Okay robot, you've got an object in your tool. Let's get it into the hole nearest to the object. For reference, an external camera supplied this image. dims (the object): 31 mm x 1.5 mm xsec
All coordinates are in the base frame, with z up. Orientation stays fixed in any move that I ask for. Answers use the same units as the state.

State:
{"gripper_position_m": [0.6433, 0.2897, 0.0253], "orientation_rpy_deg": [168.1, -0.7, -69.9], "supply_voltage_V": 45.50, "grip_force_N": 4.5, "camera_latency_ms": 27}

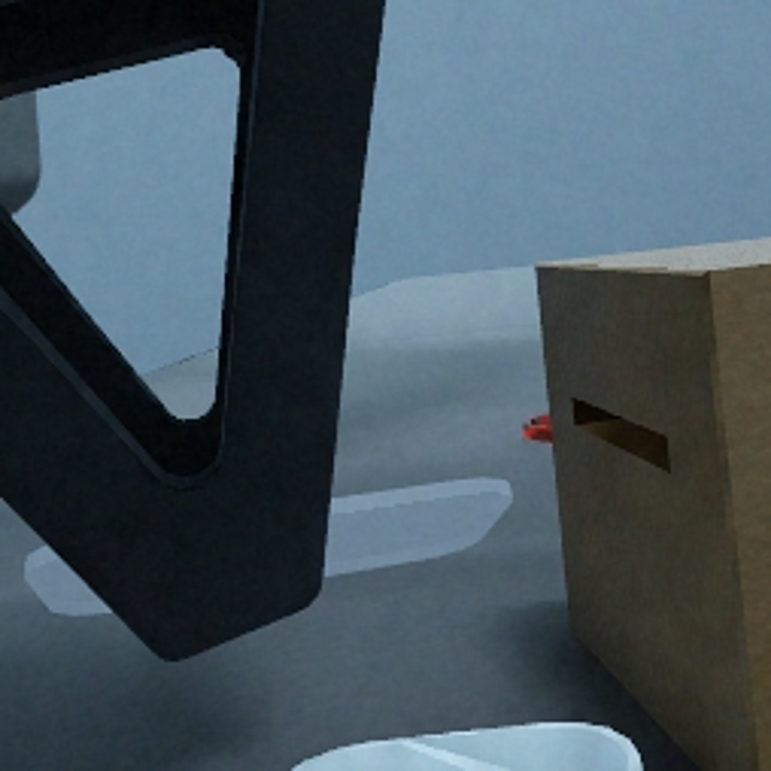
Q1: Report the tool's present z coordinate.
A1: 0.0253 m
